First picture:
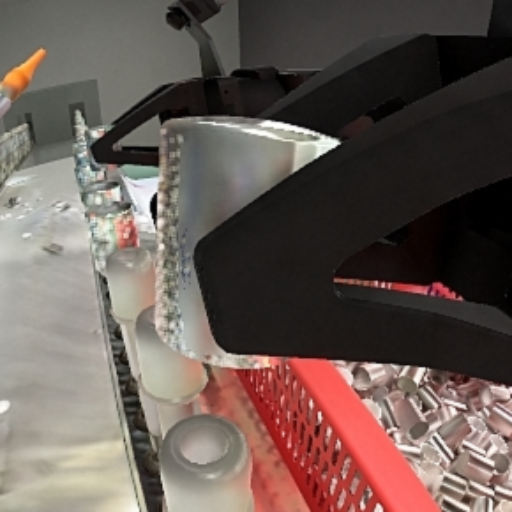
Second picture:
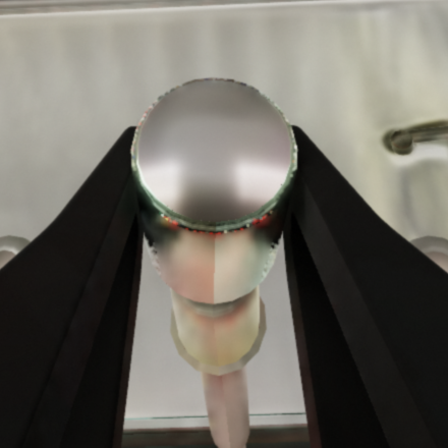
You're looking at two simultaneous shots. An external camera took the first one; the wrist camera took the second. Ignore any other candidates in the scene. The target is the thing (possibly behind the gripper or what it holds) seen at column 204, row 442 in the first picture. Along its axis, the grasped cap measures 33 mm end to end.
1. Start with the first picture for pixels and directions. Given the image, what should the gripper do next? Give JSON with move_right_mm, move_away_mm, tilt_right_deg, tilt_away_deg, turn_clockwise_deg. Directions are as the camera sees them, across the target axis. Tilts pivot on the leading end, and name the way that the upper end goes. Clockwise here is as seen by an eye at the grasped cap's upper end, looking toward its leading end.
{"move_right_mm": -5.1, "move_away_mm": -3.2, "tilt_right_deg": -6, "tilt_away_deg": -5, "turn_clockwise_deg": 0}
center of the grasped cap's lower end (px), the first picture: (231, 324)
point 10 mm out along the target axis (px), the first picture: (203, 409)
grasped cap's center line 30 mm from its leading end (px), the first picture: (253, 140)
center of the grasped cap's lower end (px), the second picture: (212, 228)
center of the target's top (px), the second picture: (212, 266)
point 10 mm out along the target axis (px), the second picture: (210, 244)
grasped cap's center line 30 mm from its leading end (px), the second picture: (214, 151)
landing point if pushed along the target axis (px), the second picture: (219, 294)
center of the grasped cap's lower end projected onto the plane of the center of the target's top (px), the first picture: (228, 430)
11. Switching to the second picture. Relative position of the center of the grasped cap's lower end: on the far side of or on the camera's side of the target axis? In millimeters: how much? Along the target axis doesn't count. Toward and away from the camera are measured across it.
camera's side, 6.0 mm
